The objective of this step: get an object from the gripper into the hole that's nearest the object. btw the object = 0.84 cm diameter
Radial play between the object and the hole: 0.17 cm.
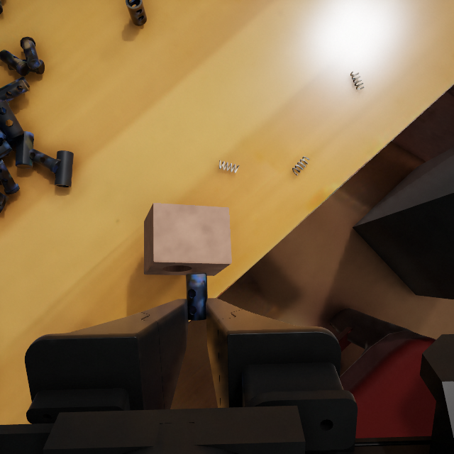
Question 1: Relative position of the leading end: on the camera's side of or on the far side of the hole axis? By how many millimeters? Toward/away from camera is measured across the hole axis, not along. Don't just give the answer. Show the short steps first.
Leading end at (196, 273), hole at (177, 268)
Gap along the axis ≈ 2.3 mm
Pushed straight in, it lands at (196, 267)
Its miss has a component of 0.5 px towards the camera
Scale that way ≈ 0.54 px/mm
Offset = 0.5 / 0.54 = 0.9 mm
Final answer: camera's side, 0.9 mm
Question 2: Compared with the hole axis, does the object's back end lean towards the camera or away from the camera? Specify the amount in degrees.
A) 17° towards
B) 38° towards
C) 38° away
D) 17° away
D
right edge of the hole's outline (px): (191, 268)
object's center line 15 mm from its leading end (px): (197, 310)
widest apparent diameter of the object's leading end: 21 px
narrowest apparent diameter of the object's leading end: 2 px
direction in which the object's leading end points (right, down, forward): [-0.03, -1.00, 0.00]
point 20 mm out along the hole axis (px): (178, 319)
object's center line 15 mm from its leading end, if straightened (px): (197, 311)
